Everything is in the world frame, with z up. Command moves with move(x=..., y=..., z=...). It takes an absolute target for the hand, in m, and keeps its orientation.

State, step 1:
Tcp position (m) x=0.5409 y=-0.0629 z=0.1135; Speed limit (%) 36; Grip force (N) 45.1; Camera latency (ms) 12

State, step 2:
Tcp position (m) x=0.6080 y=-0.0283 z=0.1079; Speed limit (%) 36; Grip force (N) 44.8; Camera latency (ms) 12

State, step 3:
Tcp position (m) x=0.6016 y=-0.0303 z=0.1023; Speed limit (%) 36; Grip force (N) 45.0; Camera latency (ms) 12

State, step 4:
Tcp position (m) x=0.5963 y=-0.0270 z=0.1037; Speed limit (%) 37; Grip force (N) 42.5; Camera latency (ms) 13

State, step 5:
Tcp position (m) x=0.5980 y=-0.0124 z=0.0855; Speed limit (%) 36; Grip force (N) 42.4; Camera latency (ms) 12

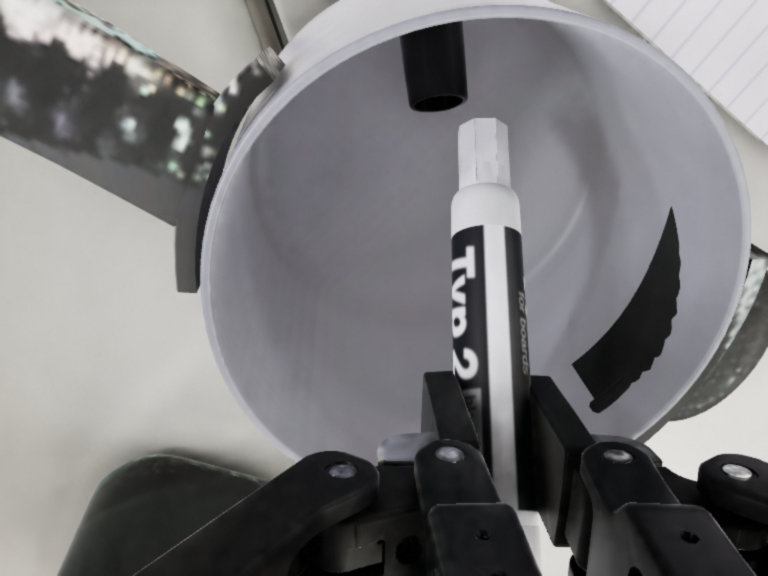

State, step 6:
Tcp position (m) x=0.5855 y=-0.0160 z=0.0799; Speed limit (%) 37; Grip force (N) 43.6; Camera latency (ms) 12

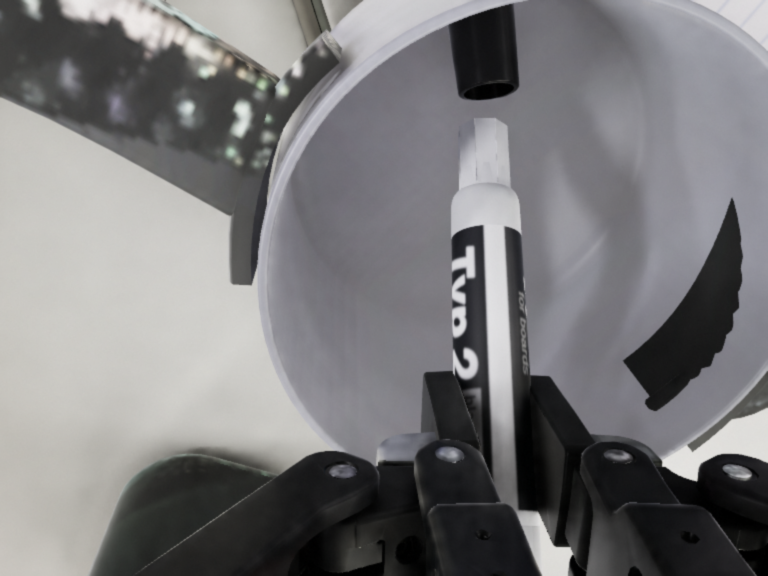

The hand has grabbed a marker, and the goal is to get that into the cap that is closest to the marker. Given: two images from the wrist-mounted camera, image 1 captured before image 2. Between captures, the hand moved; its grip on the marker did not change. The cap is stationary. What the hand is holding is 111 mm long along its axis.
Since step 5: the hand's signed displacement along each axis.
x=-0.0125 y=-0.0036 z=-0.0056

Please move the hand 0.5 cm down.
move(x=0.5855, y=-0.0160, z=0.0749)
